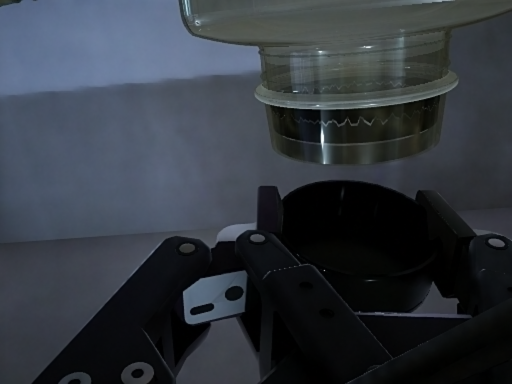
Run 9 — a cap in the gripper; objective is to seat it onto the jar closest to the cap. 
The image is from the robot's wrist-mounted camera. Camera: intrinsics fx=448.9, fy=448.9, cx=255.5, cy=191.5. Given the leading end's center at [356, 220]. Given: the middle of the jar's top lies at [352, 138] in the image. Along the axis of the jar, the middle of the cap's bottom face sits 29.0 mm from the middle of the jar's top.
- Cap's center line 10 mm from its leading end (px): [352, 244]
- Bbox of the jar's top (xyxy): [272, 117, 439, 166]
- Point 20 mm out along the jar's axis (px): [353, 199]
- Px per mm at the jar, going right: 3.4
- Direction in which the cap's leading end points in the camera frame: [0.02, -0.85, -0.53]
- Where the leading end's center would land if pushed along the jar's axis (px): [355, 135]

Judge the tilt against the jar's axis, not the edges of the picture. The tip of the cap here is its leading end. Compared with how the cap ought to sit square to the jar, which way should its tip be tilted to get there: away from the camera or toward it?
Away from the camera

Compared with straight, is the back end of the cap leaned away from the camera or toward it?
Away from the camera

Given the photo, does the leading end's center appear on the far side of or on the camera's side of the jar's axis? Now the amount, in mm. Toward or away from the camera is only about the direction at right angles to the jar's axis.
2.7 mm to the far side

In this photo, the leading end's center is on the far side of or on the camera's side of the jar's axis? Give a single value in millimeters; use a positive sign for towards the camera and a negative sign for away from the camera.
-2.7
